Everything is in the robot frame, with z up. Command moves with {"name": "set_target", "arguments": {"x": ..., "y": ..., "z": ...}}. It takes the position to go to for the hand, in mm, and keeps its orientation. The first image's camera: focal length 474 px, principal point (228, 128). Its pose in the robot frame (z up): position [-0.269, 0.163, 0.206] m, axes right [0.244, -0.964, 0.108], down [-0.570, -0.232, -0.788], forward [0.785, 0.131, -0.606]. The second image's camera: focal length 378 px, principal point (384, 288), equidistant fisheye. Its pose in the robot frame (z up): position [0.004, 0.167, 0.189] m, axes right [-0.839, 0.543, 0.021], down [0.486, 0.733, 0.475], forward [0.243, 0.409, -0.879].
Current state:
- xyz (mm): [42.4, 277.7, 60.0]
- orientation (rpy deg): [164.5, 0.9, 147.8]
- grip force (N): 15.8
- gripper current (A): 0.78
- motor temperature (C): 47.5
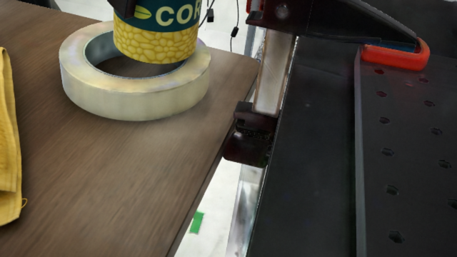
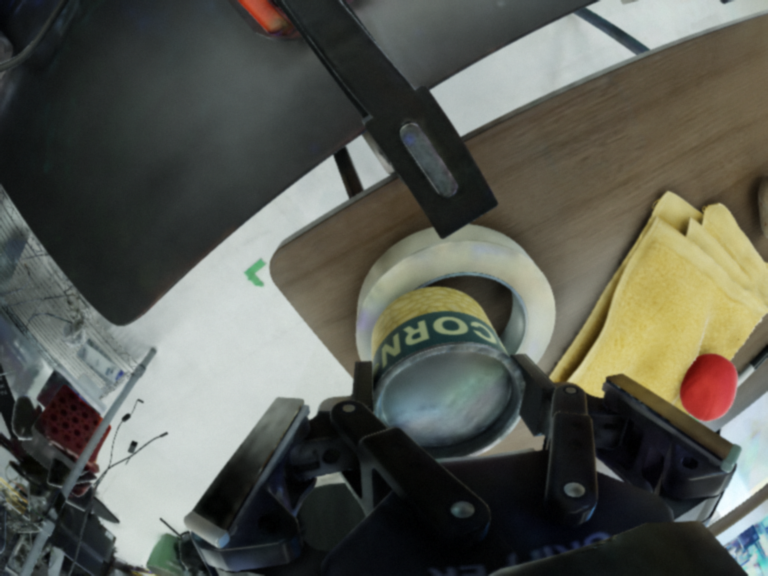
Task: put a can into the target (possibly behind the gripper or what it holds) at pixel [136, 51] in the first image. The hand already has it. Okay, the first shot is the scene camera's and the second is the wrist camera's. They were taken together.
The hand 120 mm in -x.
{"name": "set_target", "arguments": {"x": -77.6, "y": 277.7, "z": 60.0}}

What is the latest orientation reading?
[164.5, 0.9, 147.8]
